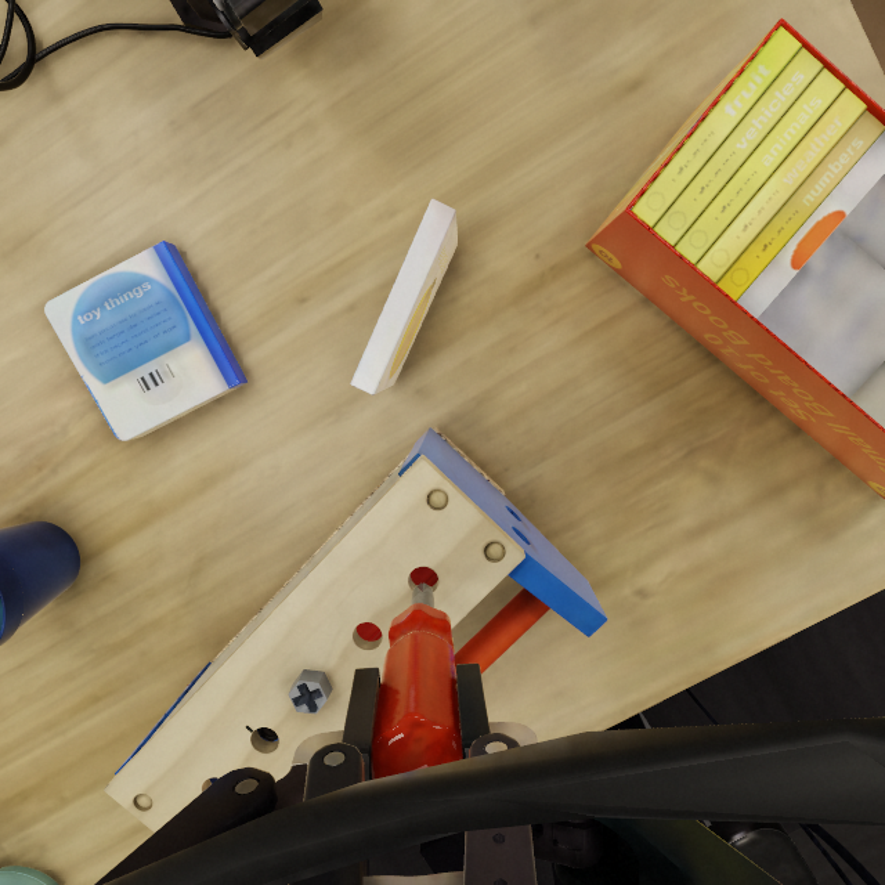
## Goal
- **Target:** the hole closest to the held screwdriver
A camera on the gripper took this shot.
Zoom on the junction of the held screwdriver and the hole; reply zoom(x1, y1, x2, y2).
zoom(360, 520, 500, 660)
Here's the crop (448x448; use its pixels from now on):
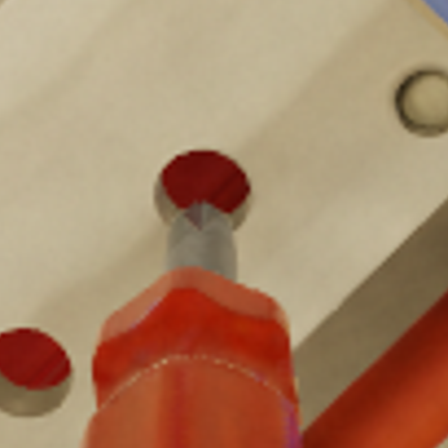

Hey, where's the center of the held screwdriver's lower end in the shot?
[202, 214]

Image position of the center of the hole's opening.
[202, 196]

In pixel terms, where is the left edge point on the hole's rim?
[155, 187]

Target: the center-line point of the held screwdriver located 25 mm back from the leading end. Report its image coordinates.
[200, 279]

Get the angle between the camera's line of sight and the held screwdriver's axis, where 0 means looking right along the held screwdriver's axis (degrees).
20

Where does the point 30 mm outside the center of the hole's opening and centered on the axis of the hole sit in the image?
[186, 281]

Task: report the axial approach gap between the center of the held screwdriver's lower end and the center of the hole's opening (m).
0.009

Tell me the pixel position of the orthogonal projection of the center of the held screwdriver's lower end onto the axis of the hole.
[198, 221]

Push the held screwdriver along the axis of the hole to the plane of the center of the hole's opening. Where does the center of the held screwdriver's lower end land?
[206, 190]

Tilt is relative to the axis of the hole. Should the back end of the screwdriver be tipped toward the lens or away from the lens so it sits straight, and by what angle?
Away from the lens, 4°

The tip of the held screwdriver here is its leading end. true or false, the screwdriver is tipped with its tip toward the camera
false

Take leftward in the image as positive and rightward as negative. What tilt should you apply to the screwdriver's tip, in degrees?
-3°

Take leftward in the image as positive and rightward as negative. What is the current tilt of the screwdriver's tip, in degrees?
3°

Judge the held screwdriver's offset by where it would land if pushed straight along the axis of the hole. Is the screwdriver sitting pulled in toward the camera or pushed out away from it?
Pulled in toward the camera, 1 mm.

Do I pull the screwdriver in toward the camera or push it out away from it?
Push it out away from the camera, 1 mm.
